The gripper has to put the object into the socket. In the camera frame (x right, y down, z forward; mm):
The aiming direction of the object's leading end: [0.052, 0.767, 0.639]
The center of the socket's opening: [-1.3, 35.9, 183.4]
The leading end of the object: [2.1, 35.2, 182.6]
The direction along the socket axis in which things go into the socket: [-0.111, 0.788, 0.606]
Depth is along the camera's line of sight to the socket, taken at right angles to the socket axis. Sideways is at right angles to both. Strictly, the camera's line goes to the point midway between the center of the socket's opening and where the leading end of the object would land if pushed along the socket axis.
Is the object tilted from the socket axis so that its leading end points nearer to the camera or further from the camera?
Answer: Further

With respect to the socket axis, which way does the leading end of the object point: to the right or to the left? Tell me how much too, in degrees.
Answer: Right, 9°

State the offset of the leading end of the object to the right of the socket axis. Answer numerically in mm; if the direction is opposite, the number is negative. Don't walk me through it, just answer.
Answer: 3.2
